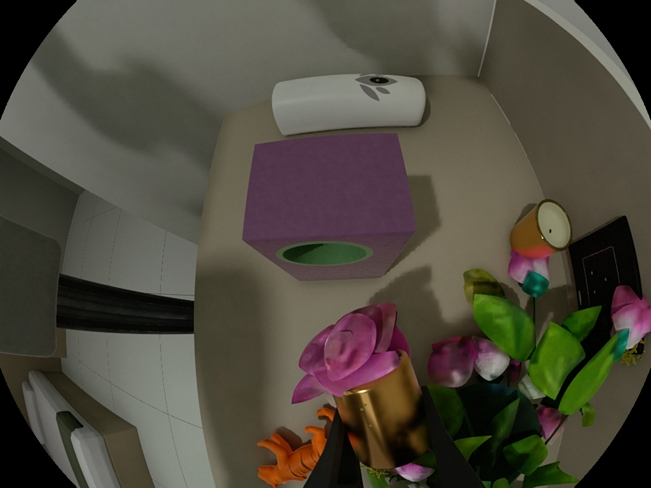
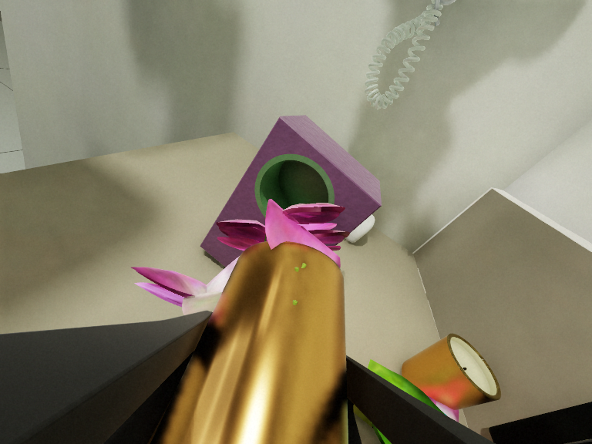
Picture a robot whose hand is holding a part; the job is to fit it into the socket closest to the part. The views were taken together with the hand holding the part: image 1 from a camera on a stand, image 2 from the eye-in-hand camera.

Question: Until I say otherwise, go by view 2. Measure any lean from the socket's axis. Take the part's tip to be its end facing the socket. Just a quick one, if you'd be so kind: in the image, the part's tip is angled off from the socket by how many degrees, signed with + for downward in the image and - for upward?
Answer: -20°
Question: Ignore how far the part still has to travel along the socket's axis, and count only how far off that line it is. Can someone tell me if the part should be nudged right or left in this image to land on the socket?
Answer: It should be nudged left.
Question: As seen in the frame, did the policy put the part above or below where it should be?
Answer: Below
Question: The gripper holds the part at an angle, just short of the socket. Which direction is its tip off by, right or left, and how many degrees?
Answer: Left, 7 degrees
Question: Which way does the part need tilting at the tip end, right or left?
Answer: Right
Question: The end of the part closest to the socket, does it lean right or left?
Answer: It leans left.
